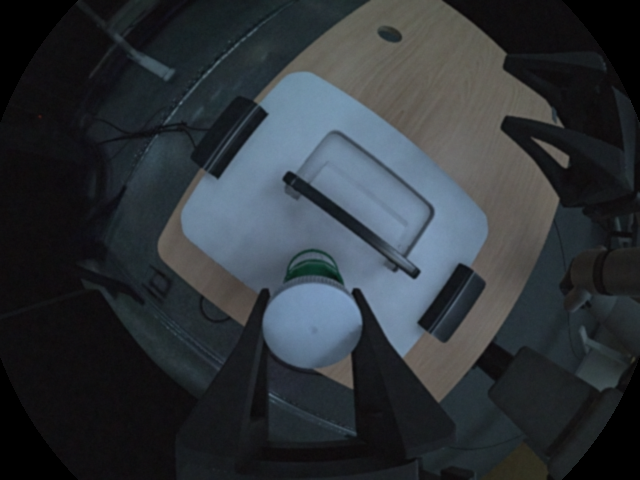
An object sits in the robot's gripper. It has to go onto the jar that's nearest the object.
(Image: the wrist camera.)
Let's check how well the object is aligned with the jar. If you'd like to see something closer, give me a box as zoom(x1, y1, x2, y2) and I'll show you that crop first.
zoom(250, 230, 410, 390)
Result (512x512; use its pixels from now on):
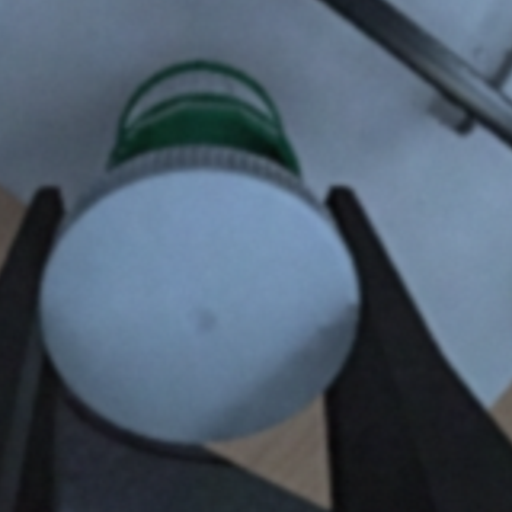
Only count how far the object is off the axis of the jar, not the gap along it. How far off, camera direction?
2.6 mm too far from the camera.
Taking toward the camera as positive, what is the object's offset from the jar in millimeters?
-2.6 mm
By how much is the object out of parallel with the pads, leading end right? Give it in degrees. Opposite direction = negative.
1.1
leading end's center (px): [198, 288]
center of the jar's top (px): [204, 207]
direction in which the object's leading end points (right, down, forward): [-0.06, -0.13, 0.99]
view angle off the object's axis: 27.3°
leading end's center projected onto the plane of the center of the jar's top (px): [196, 222]
